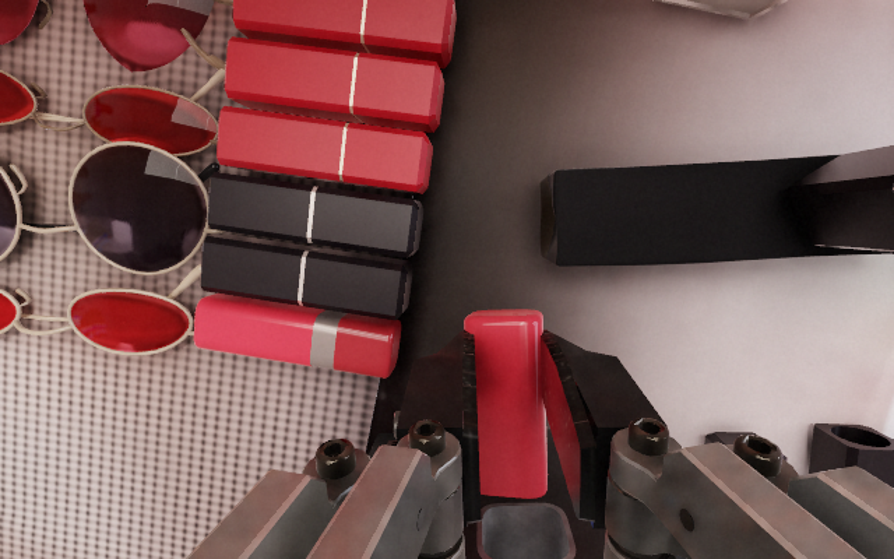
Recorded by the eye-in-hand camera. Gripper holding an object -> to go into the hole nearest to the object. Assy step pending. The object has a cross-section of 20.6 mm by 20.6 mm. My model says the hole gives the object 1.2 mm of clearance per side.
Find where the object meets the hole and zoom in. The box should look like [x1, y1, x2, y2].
[360, 189, 730, 559]
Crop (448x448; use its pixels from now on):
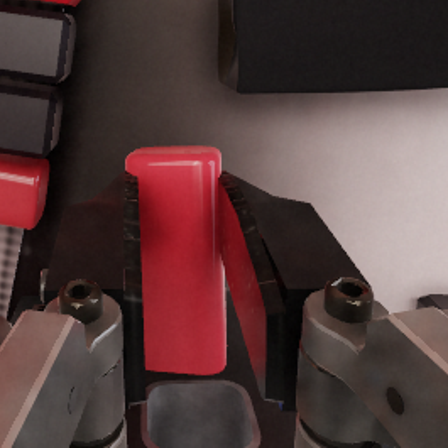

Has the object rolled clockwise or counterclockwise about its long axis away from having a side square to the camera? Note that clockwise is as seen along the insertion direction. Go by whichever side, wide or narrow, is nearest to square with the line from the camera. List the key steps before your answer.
Across its leading end, its midline runs from (135, 347) to (226, 353)
Square to the camera, that would run from (135, 349) to (226, 351)
So it's rolled about 6° clockwise
=> clockwise

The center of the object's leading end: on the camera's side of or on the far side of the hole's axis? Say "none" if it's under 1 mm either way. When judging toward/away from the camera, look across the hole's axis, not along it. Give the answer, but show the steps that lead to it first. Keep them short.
Leading end at (180, 350), hole at (197, 414)
Gap along the axis ≈ 15.6 mm
Pushed straight in, it lands at (183, 413)
Its miss has a component of 0.3 px away from the camera
Scale that way ≈ 2.9 px/mm
Offset = 0.3 / 2.9 = 0.1 mm
=> none

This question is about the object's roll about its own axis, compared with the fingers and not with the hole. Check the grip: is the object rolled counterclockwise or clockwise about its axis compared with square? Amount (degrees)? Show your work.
Across its leading end, its midline runs from (135, 347) to (226, 353)
Square in the fingers, that would run from (135, 351) to (225, 350)
So it's rolled about 10° clockwise
=> 10° clockwise

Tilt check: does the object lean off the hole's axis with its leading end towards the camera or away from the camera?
towards

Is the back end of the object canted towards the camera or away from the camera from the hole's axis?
away

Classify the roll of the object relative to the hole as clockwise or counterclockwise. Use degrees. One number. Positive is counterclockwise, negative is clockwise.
-9

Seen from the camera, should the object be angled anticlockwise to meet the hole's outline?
Yes

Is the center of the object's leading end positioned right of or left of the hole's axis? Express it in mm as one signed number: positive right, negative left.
-3.3

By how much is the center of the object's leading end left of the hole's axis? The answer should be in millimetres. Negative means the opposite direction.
3.3

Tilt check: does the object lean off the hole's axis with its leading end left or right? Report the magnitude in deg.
1° left

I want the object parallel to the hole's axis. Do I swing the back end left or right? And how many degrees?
1° left
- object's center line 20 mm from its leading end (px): (177, 263)
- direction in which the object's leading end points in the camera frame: [0.03, 1.00, 0.02]
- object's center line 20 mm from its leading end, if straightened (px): (176, 266)
